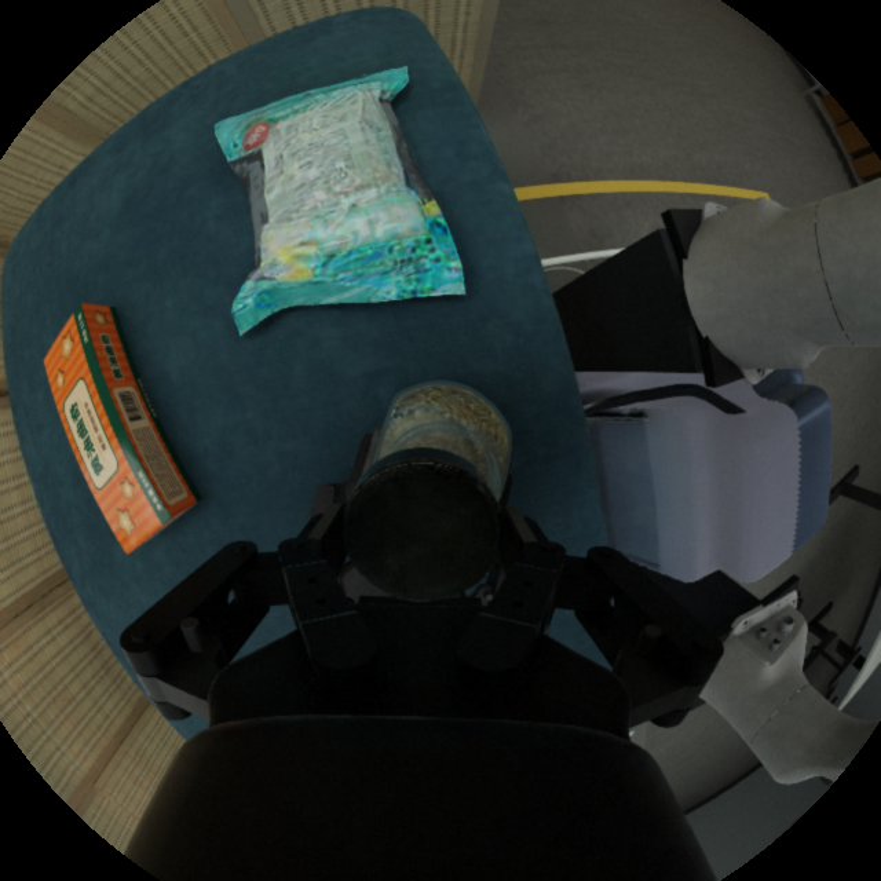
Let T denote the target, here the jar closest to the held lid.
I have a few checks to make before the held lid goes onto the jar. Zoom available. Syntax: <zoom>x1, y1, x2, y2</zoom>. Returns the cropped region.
<zoom>310, 350, 570, 610</zoom>
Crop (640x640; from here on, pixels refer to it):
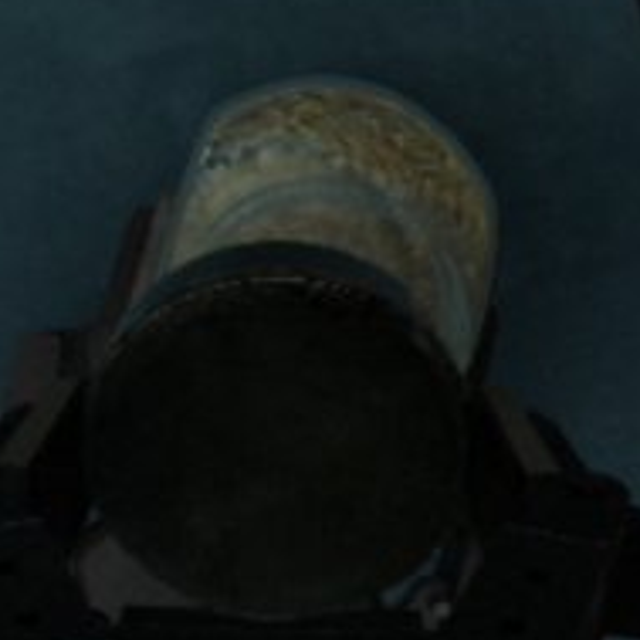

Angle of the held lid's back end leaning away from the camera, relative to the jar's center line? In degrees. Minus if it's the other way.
5

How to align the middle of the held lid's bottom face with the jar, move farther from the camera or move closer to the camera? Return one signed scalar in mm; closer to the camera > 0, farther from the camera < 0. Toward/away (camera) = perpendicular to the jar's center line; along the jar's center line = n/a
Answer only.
7.5
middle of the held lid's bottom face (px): (280, 416)
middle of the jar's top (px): (320, 336)
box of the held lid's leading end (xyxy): [98, 238, 463, 564]
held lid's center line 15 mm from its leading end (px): (278, 458)
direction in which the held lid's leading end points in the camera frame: [-0.03, -0.25, 0.97]
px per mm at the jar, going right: 5.0
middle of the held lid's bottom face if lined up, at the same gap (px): (324, 375)
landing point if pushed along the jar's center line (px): (281, 373)
